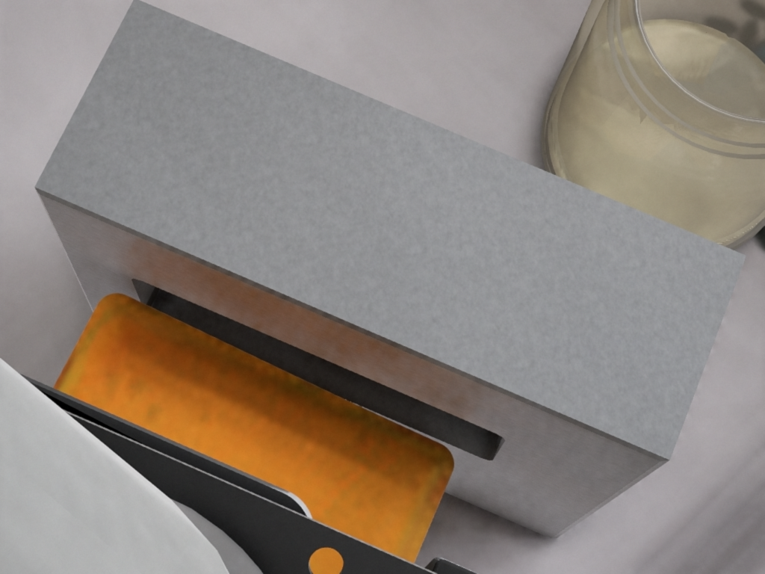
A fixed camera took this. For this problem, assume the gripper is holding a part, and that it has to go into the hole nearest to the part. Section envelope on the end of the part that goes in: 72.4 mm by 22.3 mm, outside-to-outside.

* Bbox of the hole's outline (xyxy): [130, 275, 509, 462]
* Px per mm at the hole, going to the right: 5.3
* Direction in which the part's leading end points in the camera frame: [0.39, -0.83, 0.39]
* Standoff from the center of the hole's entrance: 5.0 mm
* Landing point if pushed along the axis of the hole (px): x=290, y=360
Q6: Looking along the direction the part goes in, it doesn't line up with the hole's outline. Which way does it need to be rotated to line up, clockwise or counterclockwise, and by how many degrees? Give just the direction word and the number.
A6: counterclockwise 2
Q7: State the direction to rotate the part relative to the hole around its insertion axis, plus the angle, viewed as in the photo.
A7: counterclockwise, 2°
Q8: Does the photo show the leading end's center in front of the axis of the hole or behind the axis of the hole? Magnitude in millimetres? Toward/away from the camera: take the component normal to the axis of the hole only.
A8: In front, 0.2 mm
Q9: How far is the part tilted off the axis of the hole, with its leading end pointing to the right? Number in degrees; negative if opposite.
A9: 1
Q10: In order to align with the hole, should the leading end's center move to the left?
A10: No
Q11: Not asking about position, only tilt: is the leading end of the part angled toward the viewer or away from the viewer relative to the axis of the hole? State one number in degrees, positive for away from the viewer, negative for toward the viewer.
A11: 7
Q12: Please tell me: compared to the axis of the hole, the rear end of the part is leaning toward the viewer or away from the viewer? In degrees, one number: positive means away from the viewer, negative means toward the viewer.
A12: -7
